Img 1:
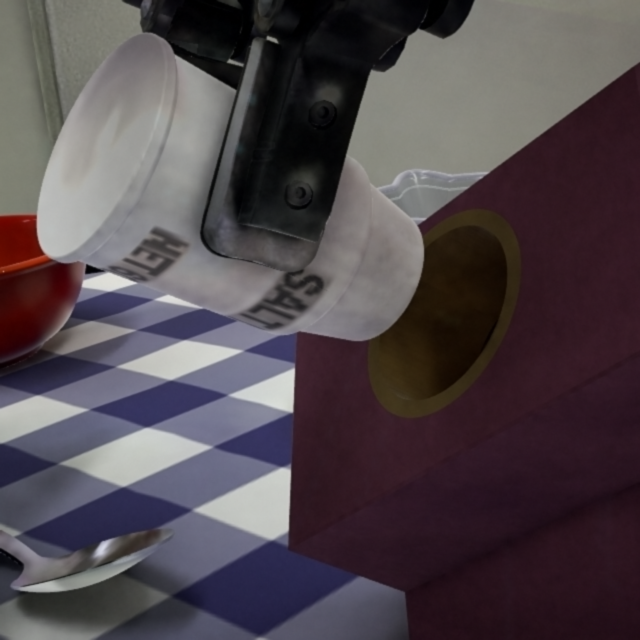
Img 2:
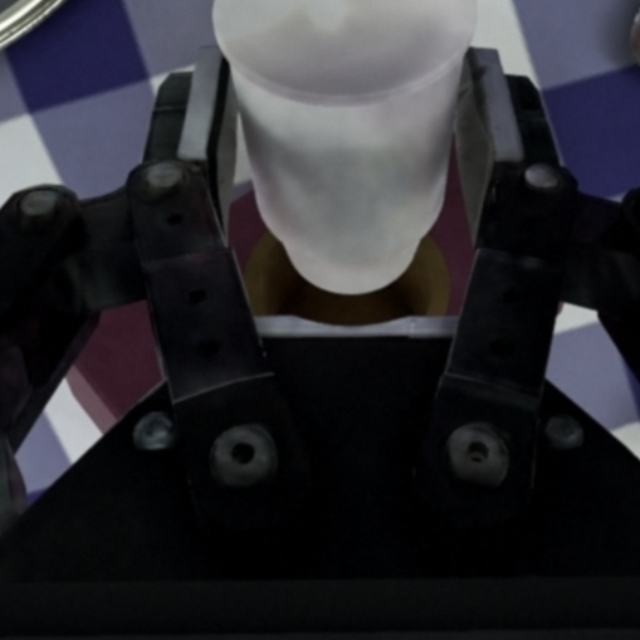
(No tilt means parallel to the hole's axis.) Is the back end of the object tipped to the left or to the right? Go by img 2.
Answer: left
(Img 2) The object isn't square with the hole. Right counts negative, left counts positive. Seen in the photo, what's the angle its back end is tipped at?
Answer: 2°
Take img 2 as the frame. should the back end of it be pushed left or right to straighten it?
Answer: right
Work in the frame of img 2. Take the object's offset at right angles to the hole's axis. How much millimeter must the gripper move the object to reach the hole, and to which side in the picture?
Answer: 1 mm to the left
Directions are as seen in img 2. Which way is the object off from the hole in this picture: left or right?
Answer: right
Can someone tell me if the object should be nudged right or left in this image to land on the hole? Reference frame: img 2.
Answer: It should be nudged left.
